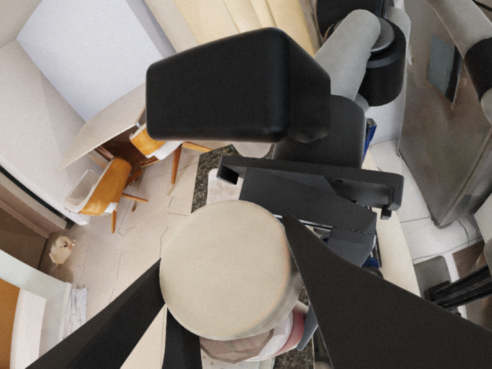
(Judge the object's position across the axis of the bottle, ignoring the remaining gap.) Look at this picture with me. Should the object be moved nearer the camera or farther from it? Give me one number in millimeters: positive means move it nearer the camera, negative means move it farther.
-2.5 mm
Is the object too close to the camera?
Yes.
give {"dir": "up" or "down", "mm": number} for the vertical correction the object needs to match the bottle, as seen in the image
{"dir": "down", "mm": 14.9}
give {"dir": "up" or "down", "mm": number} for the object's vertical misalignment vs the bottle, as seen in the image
{"dir": "up", "mm": 14.9}
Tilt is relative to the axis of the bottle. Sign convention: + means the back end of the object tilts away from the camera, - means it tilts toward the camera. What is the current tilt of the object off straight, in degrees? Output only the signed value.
-5
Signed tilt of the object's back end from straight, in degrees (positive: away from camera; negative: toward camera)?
-5°
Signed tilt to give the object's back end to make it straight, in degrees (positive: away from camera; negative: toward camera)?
+5°
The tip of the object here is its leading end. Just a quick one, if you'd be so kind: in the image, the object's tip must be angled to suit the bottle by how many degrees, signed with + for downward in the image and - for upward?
+2°
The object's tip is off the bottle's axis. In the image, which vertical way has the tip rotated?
Up
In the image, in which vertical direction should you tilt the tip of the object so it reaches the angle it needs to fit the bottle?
Down
